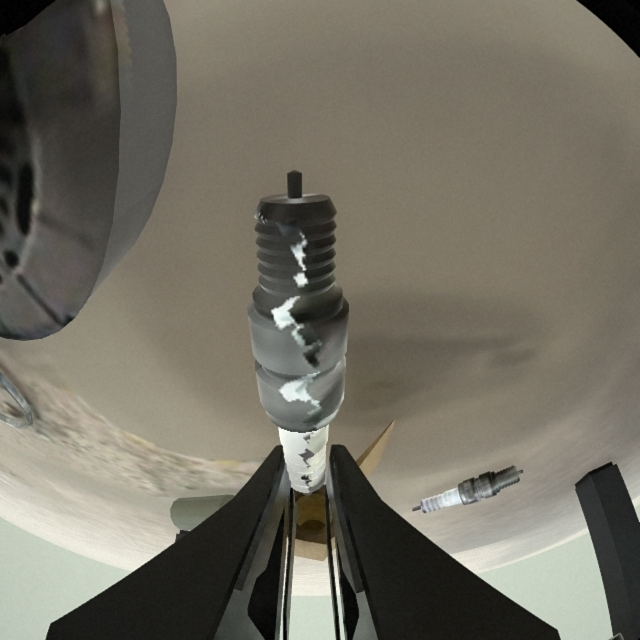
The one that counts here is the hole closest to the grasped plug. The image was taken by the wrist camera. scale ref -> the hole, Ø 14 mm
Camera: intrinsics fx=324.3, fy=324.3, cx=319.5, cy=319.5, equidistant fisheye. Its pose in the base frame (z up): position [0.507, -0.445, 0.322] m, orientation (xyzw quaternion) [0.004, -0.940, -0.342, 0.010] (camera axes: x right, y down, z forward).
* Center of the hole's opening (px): (313, 511)
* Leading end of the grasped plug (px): (307, 491)
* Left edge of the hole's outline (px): (292, 512)
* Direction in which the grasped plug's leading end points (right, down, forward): [0.00, 0.86, 0.51]
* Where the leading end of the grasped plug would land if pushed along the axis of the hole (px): (308, 505)
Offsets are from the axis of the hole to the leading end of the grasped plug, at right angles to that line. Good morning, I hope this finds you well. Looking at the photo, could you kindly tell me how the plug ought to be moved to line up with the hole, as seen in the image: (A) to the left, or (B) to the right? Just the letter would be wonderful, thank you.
B
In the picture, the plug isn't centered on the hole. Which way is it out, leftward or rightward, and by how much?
Leftward, 1.8 mm
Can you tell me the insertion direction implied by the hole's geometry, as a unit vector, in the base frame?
[0.00, 1.00, 0.00]
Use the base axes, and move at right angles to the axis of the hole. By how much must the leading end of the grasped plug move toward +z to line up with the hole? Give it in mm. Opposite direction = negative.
+2.5
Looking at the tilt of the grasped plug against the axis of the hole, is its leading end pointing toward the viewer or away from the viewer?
Toward
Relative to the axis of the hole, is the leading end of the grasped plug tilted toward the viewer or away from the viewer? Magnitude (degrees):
Toward, 9°
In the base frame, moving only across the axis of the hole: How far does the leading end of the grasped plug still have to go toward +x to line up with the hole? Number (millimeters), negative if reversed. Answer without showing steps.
-1.9
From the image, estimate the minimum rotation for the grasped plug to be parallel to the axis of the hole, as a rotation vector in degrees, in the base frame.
[-9, 0, -1]
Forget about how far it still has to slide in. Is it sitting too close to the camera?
No
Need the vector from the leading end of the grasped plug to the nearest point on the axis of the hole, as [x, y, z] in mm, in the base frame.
[-1.9, 0.0, 2.5]
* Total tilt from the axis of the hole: 10°
